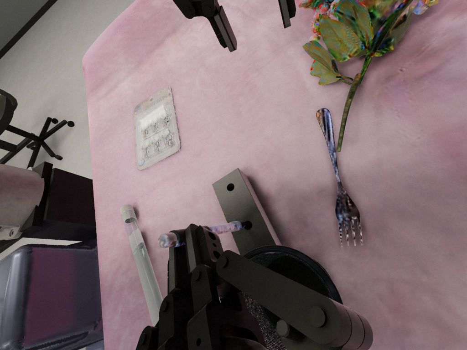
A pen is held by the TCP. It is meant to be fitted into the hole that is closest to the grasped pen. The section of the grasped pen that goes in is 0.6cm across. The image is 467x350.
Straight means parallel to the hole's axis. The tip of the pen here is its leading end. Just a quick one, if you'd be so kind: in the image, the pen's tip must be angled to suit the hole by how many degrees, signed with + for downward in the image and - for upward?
+10°
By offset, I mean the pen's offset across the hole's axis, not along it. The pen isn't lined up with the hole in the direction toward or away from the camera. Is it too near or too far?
Too far
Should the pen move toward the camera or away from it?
toward
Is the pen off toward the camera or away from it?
away
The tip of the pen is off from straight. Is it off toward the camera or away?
away
